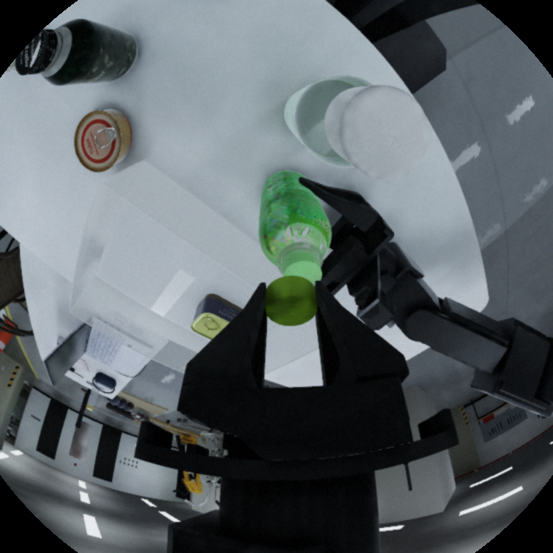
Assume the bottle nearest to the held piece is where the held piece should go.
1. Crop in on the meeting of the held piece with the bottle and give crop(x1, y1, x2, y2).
crop(230, 220, 360, 350)
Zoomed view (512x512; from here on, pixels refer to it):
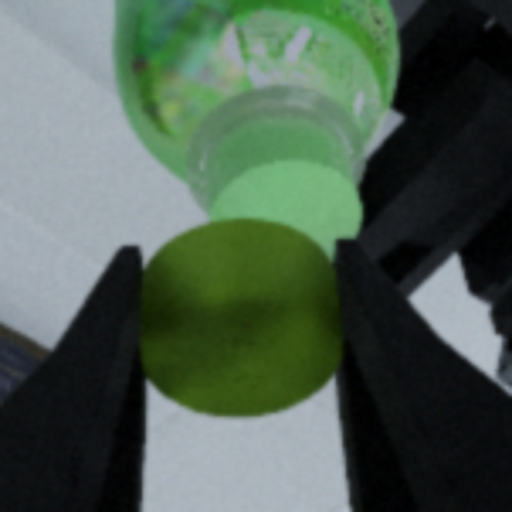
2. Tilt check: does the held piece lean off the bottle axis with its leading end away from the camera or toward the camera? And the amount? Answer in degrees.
toward, 1°
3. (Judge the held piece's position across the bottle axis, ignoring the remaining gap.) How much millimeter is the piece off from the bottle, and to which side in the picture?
8.9 mm to the left
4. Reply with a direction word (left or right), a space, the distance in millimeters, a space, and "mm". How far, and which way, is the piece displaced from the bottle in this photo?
left 8.9 mm
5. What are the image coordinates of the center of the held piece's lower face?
(238, 292)
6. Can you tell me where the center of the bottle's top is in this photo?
(285, 222)
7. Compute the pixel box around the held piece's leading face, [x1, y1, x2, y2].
[139, 218, 336, 355]
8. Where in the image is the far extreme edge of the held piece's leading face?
(248, 354)
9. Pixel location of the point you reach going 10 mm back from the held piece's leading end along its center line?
(241, 342)
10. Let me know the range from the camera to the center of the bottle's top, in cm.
15.3 cm
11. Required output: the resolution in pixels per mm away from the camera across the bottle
4.5
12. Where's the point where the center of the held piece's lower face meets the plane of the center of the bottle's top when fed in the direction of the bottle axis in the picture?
(232, 225)
